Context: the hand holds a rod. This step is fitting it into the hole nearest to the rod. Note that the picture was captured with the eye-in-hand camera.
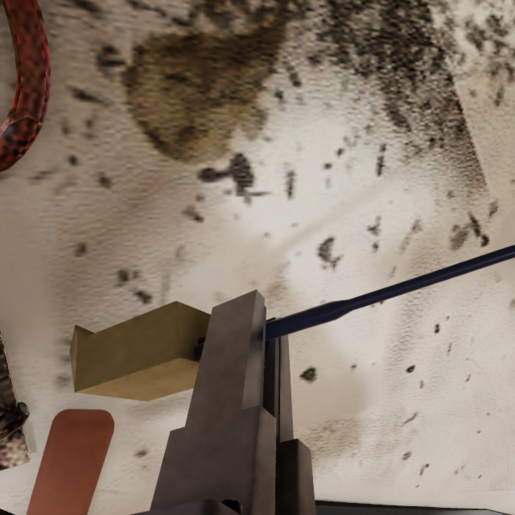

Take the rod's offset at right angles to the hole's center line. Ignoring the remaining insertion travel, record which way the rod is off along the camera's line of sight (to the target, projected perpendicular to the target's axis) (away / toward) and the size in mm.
Toward, 4.9 mm

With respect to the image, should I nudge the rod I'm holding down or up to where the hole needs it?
up

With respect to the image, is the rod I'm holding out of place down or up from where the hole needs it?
down

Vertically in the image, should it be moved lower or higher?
Higher
